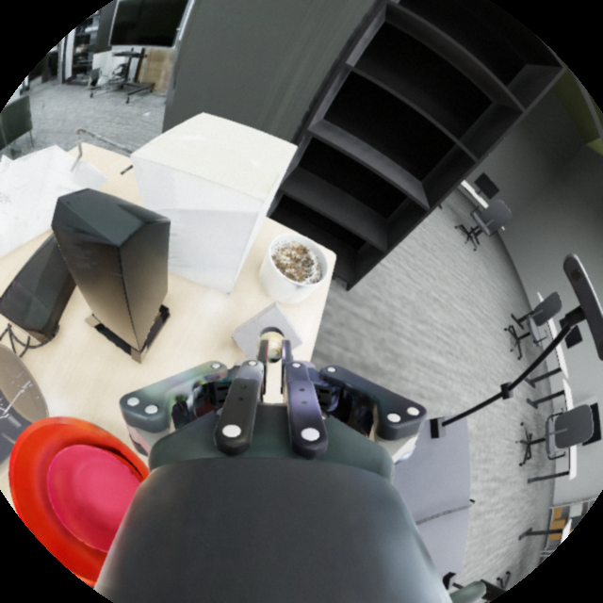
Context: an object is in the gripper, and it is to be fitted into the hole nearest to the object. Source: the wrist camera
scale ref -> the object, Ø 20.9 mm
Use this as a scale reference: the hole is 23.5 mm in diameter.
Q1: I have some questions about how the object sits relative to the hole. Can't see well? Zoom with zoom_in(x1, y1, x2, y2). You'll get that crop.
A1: zoom_in(210, 270, 310, 370)
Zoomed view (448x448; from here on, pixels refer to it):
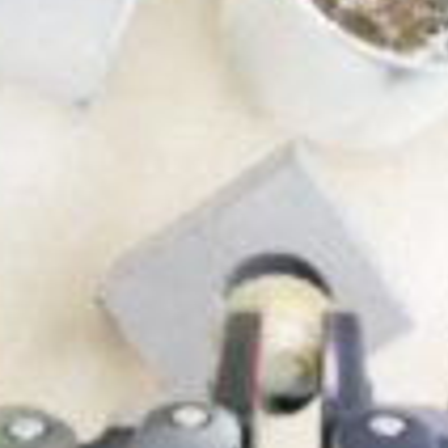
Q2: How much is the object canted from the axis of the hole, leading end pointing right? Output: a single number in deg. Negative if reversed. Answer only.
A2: 0
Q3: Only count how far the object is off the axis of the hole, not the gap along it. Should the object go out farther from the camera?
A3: Yes
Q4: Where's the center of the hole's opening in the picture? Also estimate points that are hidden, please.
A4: (274, 309)
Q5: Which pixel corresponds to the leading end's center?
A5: (277, 336)
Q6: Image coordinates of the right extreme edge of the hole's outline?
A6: (333, 311)
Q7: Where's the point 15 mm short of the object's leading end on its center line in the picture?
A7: (276, 364)
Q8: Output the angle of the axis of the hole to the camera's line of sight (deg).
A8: 16°
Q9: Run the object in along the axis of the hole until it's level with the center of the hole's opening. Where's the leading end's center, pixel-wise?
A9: (278, 276)
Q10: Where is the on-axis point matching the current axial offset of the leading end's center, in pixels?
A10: (272, 376)
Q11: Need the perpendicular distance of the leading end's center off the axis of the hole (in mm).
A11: 7 mm
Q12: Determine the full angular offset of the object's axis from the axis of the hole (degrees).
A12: 1°
